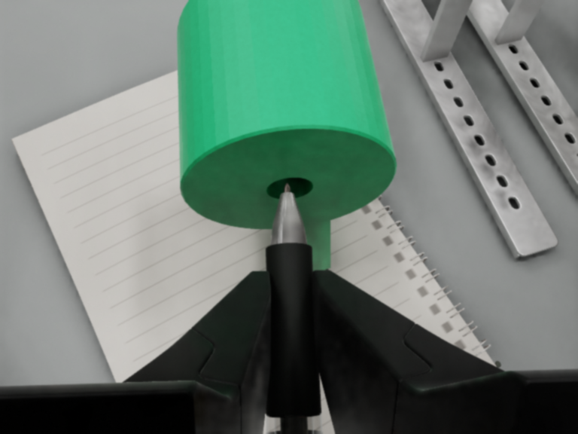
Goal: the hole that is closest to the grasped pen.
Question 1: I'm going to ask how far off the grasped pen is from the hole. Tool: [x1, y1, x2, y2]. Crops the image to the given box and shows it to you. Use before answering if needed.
[170, 130, 430, 390]
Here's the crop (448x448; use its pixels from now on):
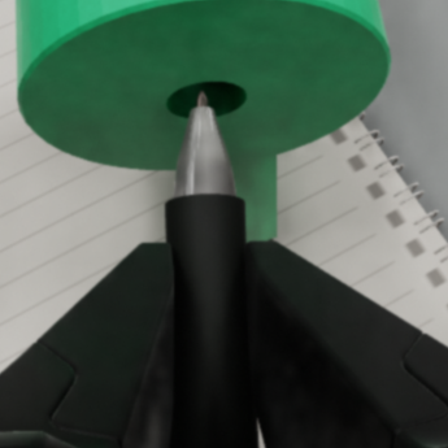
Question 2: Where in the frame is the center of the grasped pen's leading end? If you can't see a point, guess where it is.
[201, 91]
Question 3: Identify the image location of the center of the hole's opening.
[206, 100]
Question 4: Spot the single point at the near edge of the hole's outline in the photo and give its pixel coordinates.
[204, 81]
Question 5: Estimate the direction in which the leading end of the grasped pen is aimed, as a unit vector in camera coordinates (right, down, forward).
[-0.03, -0.95, 0.31]
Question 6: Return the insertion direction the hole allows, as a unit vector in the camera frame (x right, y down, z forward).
[-0.11, -0.91, 0.39]
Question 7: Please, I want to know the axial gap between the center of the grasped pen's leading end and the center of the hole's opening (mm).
1.1 mm
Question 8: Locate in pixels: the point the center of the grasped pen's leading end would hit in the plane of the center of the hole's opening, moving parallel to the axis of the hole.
[200, 84]
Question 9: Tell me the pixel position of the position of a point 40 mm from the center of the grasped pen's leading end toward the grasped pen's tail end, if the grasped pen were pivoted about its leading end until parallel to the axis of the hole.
[236, 374]
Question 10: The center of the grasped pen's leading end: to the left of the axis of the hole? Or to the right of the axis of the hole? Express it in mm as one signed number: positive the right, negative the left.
-0.5
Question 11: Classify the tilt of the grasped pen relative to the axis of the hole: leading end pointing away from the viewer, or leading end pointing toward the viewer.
toward
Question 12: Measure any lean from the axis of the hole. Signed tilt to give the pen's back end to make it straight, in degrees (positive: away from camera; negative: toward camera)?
-5°
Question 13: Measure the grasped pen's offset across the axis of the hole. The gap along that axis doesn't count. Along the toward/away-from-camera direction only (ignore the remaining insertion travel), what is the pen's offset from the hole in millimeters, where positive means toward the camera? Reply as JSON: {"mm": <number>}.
{"mm": 5.4}
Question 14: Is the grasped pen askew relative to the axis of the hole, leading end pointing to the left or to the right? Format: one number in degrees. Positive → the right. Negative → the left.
5
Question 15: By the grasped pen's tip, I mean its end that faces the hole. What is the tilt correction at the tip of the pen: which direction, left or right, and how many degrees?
Left, 5°
